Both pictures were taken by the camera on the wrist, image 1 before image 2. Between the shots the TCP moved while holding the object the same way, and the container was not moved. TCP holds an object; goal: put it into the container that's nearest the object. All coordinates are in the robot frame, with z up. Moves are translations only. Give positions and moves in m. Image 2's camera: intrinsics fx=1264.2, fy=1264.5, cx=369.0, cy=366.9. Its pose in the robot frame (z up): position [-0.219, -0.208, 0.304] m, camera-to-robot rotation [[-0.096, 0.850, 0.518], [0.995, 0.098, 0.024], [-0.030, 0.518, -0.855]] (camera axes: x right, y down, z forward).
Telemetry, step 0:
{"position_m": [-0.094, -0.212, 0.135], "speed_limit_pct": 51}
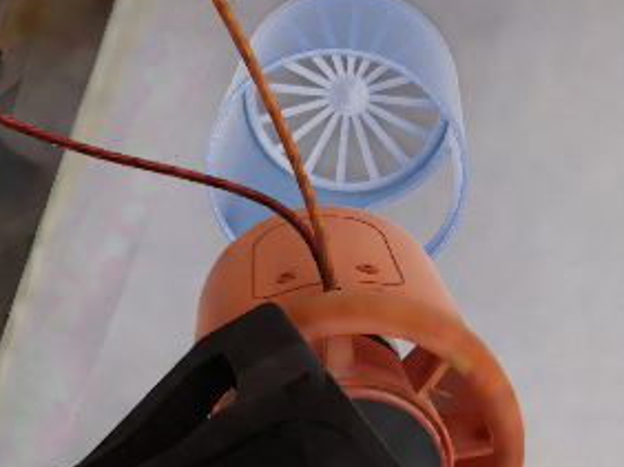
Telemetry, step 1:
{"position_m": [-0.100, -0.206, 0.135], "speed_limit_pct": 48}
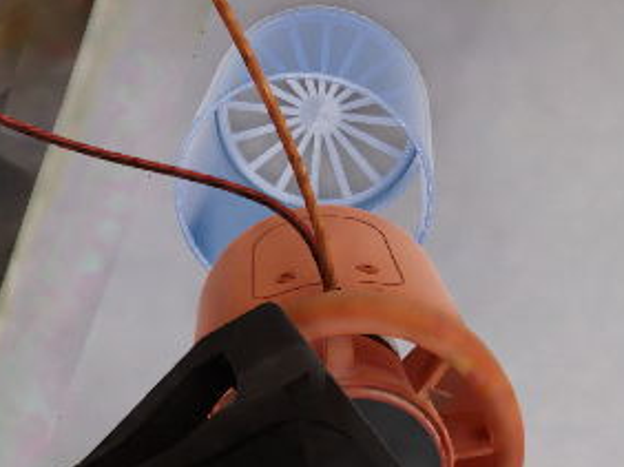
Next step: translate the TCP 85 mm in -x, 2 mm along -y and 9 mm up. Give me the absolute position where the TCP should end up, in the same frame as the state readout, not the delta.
[-0.185, -0.208, 0.144]
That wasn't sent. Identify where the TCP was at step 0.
[-0.094, -0.212, 0.135]
